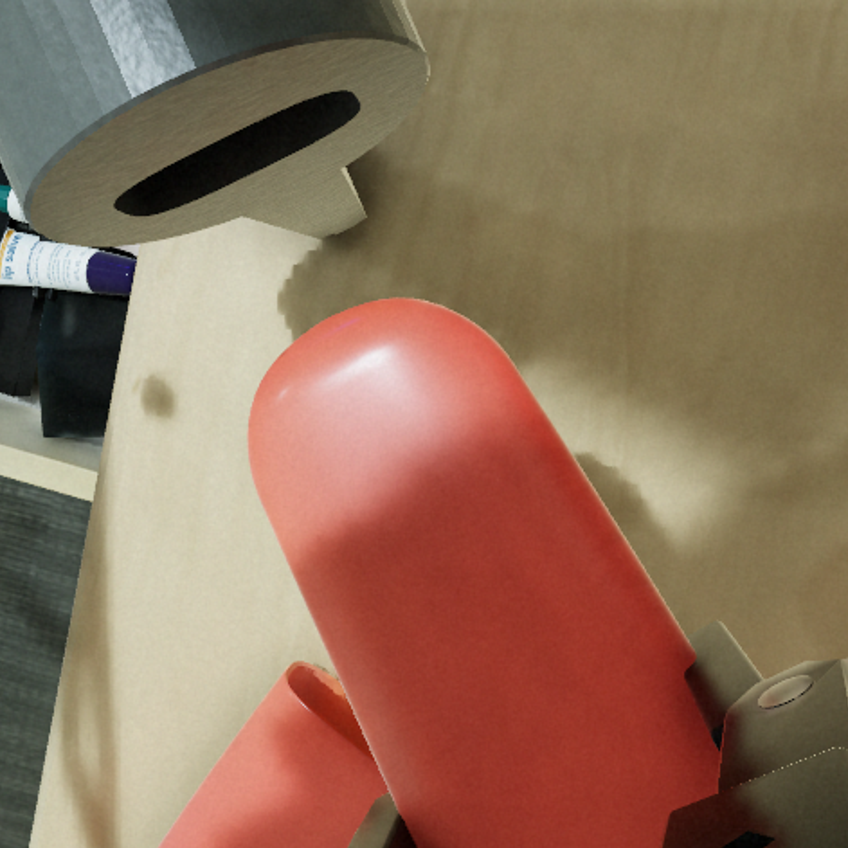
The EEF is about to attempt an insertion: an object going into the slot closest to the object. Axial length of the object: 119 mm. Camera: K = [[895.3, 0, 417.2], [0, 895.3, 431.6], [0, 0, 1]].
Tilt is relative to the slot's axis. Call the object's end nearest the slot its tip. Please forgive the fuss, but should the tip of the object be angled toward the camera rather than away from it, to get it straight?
Yes
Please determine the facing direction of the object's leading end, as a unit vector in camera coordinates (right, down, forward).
[-0.47, -0.88, 0.11]
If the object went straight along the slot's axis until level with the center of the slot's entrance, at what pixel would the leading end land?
[246, 130]
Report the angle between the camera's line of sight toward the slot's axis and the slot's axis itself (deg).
71
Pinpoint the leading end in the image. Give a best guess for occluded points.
[329, 324]
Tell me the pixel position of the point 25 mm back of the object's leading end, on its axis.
[420, 496]
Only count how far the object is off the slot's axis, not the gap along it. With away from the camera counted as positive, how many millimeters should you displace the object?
8.1 mm
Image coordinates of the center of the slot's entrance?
[238, 157]
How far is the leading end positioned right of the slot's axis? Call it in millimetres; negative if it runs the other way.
2.3
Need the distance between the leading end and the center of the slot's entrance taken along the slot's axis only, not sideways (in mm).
26.8
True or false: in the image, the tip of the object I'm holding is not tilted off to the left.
False
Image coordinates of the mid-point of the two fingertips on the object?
[583, 779]
